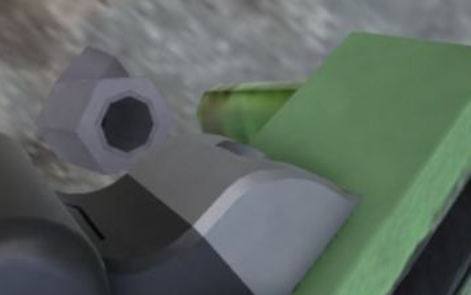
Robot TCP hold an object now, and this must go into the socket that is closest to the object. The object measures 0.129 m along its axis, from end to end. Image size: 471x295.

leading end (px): (216, 113)
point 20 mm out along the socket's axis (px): (165, 128)
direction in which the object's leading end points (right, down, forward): [-0.69, 0.05, 0.72]
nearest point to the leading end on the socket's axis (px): (200, 132)

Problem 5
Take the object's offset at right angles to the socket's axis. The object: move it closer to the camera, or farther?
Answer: Closer
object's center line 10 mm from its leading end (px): (247, 114)

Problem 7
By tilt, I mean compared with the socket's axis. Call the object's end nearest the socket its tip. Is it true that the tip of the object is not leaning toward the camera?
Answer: No
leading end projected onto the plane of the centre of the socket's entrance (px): (142, 109)
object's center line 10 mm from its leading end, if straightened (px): (245, 115)
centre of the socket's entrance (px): (128, 124)
